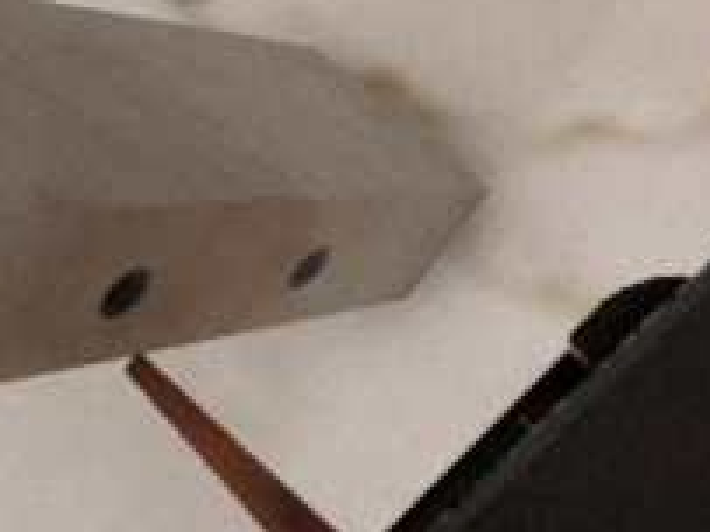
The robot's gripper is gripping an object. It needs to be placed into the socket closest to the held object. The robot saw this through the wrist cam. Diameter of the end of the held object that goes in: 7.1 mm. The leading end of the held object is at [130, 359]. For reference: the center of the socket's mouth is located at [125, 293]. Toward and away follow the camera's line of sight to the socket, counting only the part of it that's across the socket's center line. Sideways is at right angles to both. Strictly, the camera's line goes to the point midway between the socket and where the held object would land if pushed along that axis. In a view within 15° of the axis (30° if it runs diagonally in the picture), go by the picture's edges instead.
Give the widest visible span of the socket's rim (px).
66 px
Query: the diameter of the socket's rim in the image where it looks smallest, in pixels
29 px
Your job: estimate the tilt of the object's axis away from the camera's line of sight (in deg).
77°
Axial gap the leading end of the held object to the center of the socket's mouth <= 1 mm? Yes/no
No
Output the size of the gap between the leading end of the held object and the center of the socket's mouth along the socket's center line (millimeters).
5.3 mm
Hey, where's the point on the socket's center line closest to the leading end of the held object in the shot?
[152, 320]
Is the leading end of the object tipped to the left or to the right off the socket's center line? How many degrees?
Left, 1°
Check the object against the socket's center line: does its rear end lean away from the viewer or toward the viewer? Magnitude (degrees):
Away, 10°
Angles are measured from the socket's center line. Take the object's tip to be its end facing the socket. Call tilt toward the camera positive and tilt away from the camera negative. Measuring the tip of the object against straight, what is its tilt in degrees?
+10°
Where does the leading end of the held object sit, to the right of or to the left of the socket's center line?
Left
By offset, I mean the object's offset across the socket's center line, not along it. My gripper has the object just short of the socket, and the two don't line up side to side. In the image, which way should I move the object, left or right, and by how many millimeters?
Right, 5.4 mm
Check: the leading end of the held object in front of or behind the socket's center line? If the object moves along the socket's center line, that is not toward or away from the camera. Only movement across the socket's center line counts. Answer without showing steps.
Behind
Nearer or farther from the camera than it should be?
farther
